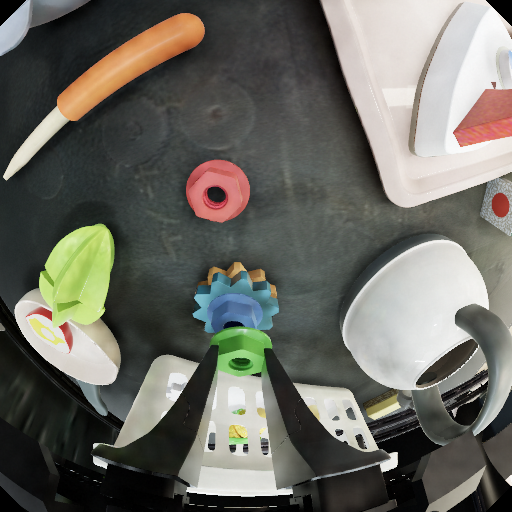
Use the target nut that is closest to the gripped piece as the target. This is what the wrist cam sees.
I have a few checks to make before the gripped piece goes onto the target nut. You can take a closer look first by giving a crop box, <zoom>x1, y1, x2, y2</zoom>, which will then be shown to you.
<zoom>190, 270, 300, 380</zoom>
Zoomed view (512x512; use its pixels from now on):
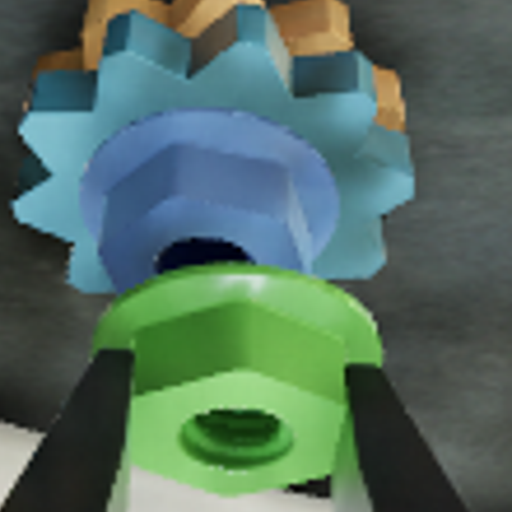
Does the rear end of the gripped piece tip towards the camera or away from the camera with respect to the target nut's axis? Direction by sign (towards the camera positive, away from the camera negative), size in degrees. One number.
0
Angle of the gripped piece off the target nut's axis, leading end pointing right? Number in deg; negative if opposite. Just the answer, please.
0
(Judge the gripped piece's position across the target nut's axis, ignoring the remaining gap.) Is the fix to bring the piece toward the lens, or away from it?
Toward the lens, 3 mm.
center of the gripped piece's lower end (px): [236, 354]
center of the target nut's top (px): [205, 272]
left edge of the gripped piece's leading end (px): [92, 347]
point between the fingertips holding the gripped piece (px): [223, 382]
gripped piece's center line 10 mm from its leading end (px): [236, 423]
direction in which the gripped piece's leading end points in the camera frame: [-0.04, -0.52, 0.85]
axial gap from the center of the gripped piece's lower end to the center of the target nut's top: 10 mm
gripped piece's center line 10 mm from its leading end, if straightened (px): [235, 423]
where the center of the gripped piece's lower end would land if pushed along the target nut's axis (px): [238, 288]
